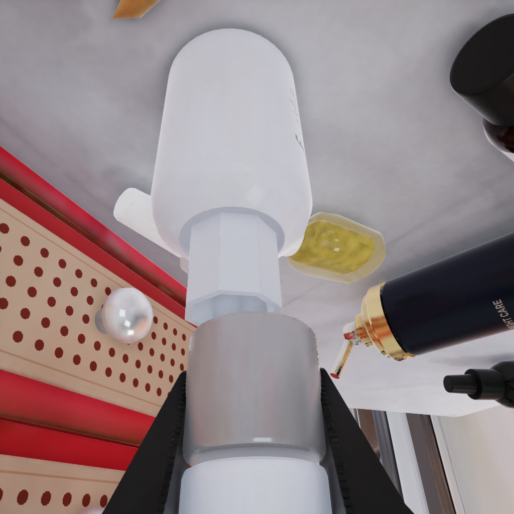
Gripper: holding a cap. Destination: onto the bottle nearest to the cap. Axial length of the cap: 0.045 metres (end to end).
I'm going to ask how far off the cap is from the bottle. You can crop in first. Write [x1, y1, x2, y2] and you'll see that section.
[100, 194, 420, 514]
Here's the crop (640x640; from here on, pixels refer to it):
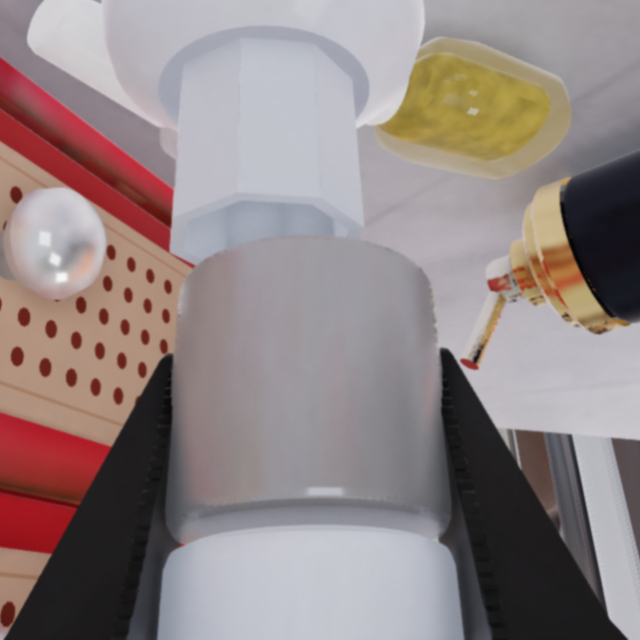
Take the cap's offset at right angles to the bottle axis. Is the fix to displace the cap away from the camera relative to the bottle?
No
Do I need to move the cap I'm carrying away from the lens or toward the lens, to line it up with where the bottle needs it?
I need to move it toward the lens.
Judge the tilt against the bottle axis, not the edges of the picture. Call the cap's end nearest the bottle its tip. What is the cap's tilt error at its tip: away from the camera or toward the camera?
The tip is off by 2° away from the camera.
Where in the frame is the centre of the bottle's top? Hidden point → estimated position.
(264, 240)
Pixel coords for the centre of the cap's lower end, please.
(306, 291)
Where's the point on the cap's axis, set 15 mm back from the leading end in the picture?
(308, 447)
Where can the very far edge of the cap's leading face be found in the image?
(304, 339)
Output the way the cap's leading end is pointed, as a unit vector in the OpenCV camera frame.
[-0.02, -0.80, 0.60]
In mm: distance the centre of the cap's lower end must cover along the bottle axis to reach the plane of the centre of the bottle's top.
5 mm
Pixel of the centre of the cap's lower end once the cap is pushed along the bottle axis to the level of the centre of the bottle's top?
(304, 246)
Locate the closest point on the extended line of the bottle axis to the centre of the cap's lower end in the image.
(265, 286)
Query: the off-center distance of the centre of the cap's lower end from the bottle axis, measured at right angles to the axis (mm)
4
